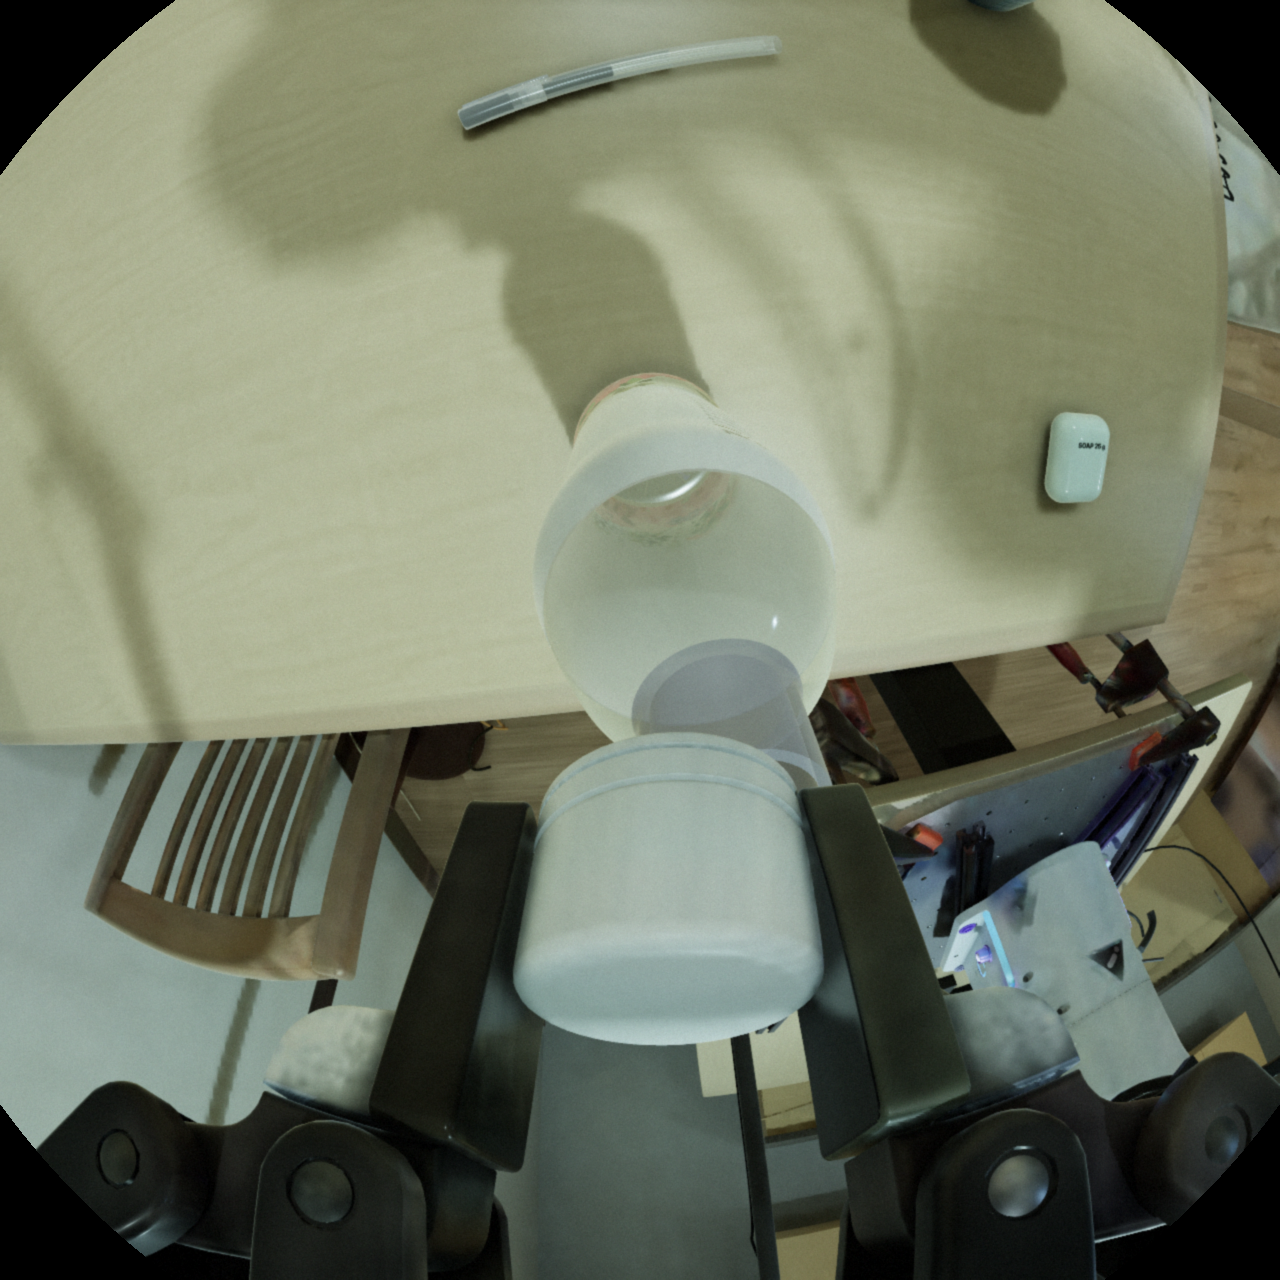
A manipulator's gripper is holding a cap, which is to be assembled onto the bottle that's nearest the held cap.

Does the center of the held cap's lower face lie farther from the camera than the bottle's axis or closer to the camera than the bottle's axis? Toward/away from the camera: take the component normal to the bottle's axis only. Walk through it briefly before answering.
Leading end at [670, 825], bottle at [739, 818]
Gap along the axis ≈ 1.8 mm
Pushed straight on, it lands at [669, 814]
Its miss has a component of 15.6 px closer to the camera
Scale that way ≈ 4.79 px/mm
Offset = 15.6 / 4.79 = 3.3 mm
Answer: Closer

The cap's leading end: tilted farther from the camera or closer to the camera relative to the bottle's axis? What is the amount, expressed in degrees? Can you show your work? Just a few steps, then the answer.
If it were straight, the cap would be seen about 53° from end-on
It's seen about 50° from end-on
Its rear end leans 53 - 50 = 3° closer to the camera, so its leading end points farther from the camera
Answer: 3° farther

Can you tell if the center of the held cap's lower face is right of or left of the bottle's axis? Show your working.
Leading end at [670, 825], bottle at [739, 818]
Gap along the axis ≈ 1.8 mm
Pushed straight on, it lands at [669, 814]
Its miss has a component of 69.1 px left
Scale that way ≈ 8.02 px/mm
Offset = 69.1 / 8.02 = 8.6 mm
Answer: Left
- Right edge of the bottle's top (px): [834, 799]
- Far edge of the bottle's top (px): [743, 869]
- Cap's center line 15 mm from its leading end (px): [673, 934]
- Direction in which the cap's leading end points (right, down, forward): [0.02, -0.51, 0.86]
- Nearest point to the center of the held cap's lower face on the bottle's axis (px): [742, 829]
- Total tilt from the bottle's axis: 4°
